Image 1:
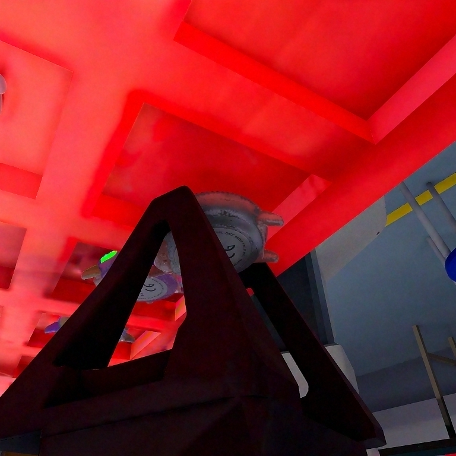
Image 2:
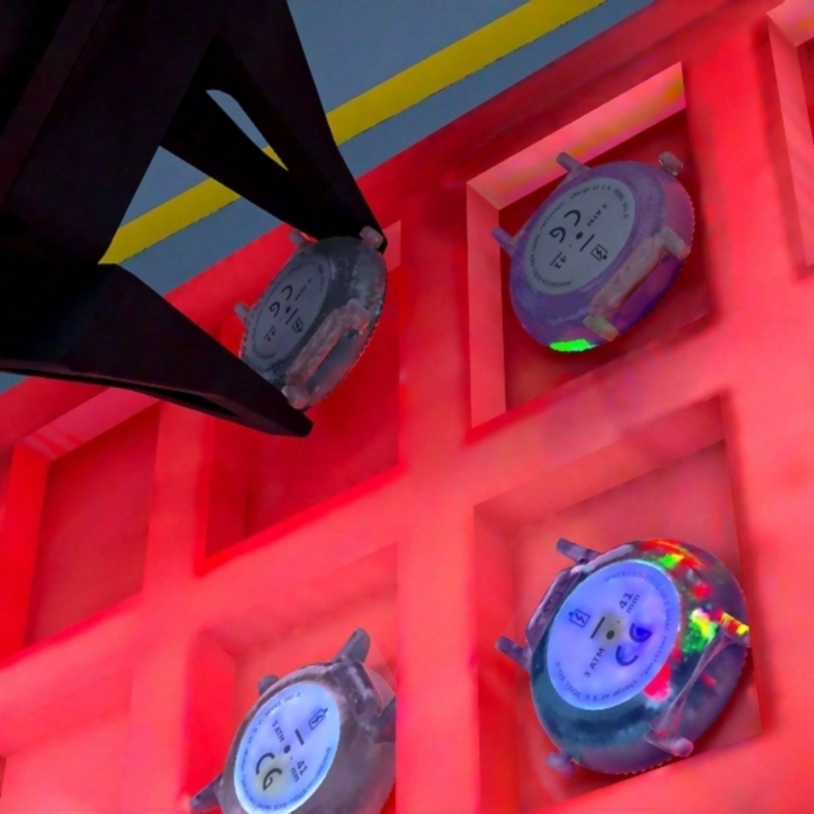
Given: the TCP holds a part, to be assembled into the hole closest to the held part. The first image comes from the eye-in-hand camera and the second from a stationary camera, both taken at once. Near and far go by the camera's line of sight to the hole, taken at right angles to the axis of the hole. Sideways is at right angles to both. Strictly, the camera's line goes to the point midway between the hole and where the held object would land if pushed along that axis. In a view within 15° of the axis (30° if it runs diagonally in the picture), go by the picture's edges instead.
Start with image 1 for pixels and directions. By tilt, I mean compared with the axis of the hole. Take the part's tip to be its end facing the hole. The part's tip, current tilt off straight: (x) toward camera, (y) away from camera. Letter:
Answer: y

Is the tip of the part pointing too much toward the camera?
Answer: No

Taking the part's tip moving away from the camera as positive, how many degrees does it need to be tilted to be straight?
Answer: -6°

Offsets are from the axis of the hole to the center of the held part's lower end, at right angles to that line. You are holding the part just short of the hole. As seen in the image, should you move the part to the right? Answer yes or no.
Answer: No

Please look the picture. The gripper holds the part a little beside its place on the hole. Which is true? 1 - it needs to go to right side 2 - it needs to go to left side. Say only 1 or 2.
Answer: 2

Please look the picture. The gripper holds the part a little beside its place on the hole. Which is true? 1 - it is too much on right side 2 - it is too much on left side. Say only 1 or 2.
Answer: 1

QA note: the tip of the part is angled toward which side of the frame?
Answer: Left

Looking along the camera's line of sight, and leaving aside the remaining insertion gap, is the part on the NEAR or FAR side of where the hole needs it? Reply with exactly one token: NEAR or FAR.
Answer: FAR
